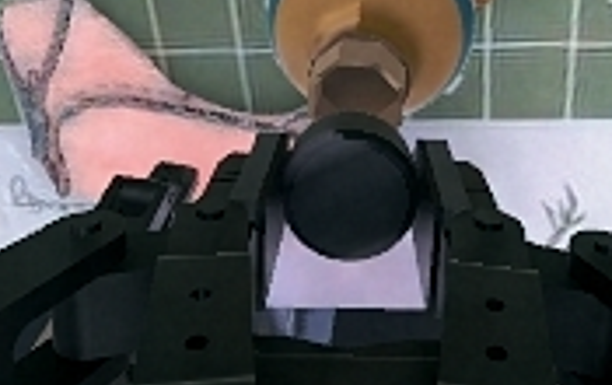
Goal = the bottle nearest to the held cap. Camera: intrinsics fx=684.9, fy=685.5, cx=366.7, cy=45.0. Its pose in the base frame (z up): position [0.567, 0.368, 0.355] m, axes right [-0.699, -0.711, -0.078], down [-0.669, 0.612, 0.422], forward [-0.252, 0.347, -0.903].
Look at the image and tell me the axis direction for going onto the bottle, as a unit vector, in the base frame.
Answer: [0.00, 0.00, -1.00]

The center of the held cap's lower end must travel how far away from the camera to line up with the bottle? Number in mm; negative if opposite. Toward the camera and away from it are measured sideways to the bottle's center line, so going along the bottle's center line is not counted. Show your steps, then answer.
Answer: Leading end at (350, 169), bottle at (354, 104)
Gap along the axis ≈ 8.4 mm
Pushed straight on, it lands at (353, 149)
Its miss has a component of 44.2 px farther from the camera
Scale that way ≈ 3.51 px/mm
Offset = 44.2 / 3.51 = 12.6 mm
So: -12.6

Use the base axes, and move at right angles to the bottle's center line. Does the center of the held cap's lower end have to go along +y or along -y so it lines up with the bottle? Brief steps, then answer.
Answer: Move right ≈ -1.6 mm, along [-0.81, -0.59, 0.00]
Move farther from the camera ≈ -12.6 mm, along [-0.59, 0.81, 0.00]
y: -1.6 × -0.59 + -12.6 × 0.81 = -9.3 mm
So: -y

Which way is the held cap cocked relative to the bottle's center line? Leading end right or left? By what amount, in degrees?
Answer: 3 degrees left

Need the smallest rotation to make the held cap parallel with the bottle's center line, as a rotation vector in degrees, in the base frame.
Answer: [-13, -5, 0]

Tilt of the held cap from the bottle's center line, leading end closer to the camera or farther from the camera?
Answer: farther

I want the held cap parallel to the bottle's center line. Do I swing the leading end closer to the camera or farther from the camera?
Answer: closer

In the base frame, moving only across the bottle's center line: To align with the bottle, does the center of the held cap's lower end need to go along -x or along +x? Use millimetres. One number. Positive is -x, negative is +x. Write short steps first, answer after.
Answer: Move right ≈ -1.6 mm, along [-0.81, -0.59, 0.00]
Move farther from the camera ≈ -12.6 mm, along [-0.59, 0.81, 0.00]
x: -1.6 × -0.81 + -12.6 × -0.59 = 8.7 mm
So: -8.7
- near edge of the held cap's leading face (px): (359, 109)
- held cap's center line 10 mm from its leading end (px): (350, 186)
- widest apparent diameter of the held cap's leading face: 125 px
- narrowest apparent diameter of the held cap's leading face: 117 px
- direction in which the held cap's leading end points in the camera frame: [-0.02, -0.20, 0.98]
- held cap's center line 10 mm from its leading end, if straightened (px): (345, 195)
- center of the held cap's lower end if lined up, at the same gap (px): (351, 122)
